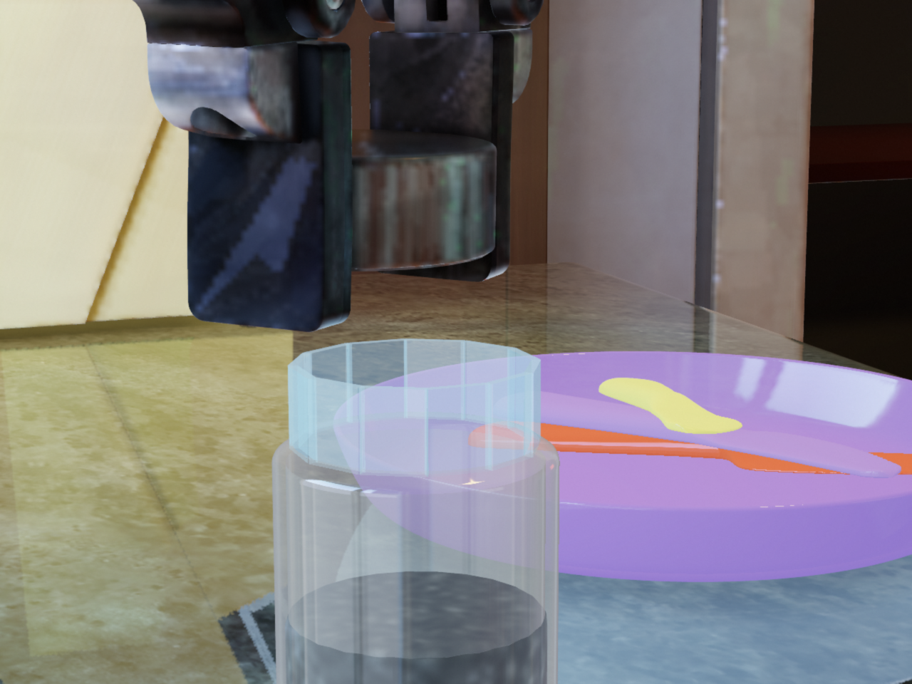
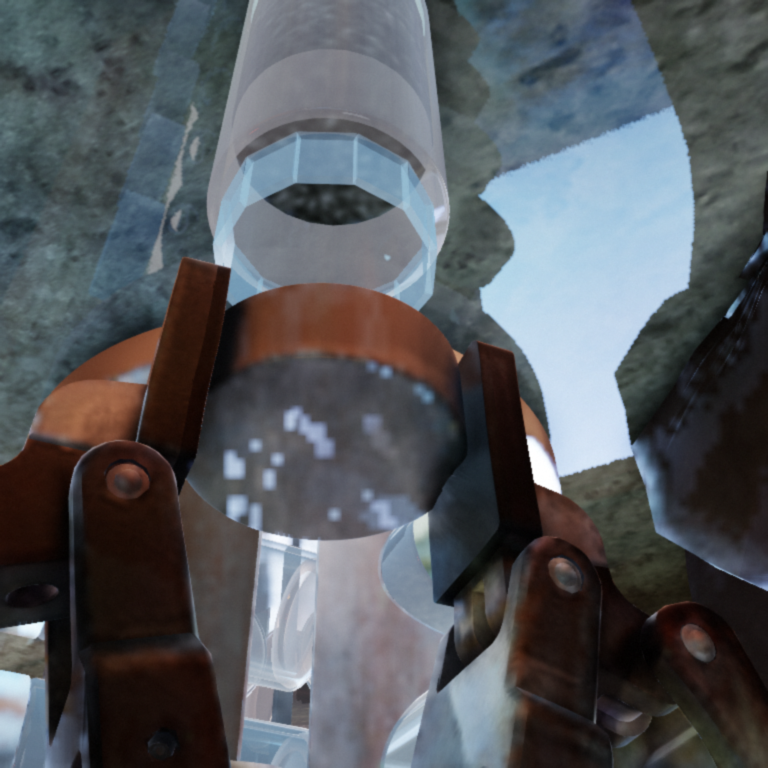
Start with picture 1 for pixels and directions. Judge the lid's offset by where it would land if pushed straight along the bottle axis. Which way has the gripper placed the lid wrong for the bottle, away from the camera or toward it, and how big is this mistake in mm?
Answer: Away from the camera, 1.5 mm.
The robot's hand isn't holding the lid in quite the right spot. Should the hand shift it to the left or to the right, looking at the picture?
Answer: It should shift it to the right.
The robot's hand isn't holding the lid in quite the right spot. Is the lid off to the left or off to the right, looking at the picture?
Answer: It's off to the left.
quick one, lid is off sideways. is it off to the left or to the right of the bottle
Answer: to the left
